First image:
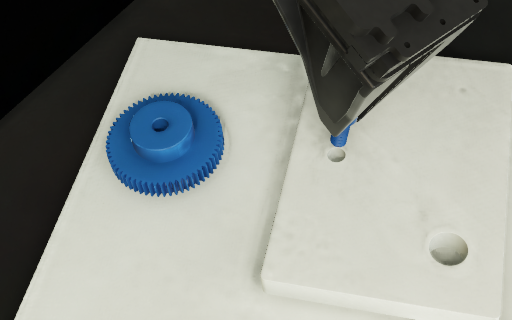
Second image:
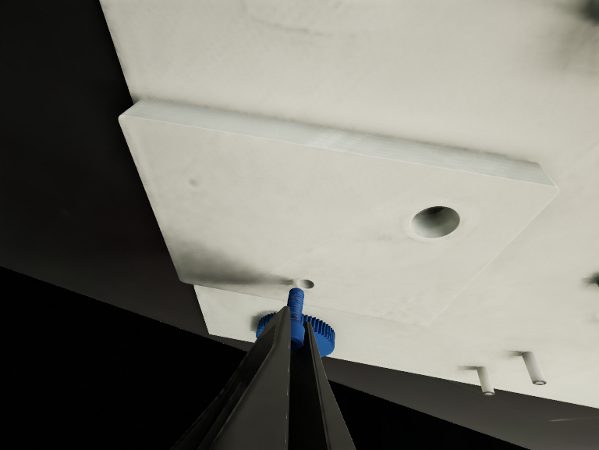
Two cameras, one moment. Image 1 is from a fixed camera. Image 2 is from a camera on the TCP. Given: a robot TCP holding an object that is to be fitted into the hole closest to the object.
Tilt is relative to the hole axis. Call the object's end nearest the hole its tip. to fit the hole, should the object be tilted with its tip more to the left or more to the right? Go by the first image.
right

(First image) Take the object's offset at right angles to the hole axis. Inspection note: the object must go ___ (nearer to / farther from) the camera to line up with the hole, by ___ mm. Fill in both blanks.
Nearer to, 4 mm

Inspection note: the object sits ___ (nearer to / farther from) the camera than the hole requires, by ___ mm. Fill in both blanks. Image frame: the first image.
Farther from, 4 mm

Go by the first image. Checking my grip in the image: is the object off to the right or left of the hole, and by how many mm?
Right, 1 mm

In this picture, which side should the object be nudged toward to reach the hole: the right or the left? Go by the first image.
It should be nudged toward the left.
